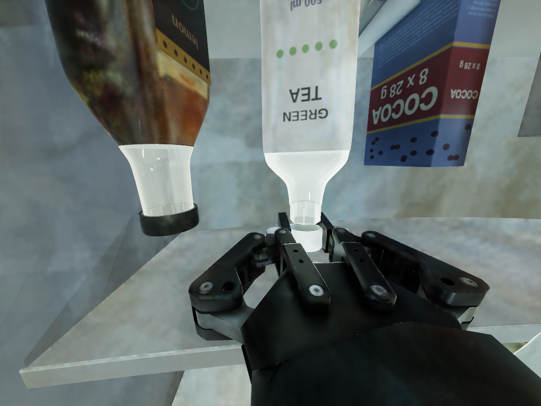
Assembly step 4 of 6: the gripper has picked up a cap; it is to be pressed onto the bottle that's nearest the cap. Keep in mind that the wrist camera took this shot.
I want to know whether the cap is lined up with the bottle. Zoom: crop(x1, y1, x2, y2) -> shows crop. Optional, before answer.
crop(270, 200, 370, 300)
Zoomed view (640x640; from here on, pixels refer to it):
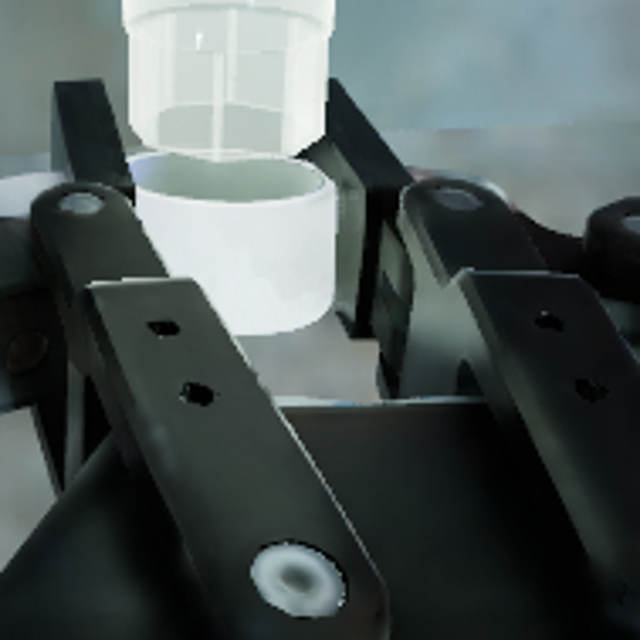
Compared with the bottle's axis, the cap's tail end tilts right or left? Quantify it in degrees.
0 degrees
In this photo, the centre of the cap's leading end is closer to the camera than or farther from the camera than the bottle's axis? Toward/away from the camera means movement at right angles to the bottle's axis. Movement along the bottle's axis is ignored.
Farther
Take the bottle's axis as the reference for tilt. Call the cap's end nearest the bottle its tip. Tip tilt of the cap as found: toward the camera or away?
As found, the tip is tilted 7° away from the camera.
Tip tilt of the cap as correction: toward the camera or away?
As correction, the tip should be tilted 7° toward the camera.
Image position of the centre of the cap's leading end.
(220, 174)
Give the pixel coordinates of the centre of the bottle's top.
(224, 128)
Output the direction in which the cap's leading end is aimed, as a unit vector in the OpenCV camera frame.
[-0.01, -0.99, -0.12]
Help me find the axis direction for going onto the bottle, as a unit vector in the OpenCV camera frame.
[-0.02, -0.97, -0.23]
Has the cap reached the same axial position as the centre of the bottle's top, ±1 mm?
No
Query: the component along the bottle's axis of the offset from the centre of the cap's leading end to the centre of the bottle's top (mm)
7 mm
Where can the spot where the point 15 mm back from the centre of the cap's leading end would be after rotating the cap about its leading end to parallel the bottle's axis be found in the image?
(217, 276)
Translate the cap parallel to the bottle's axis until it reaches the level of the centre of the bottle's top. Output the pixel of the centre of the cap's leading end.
(221, 122)
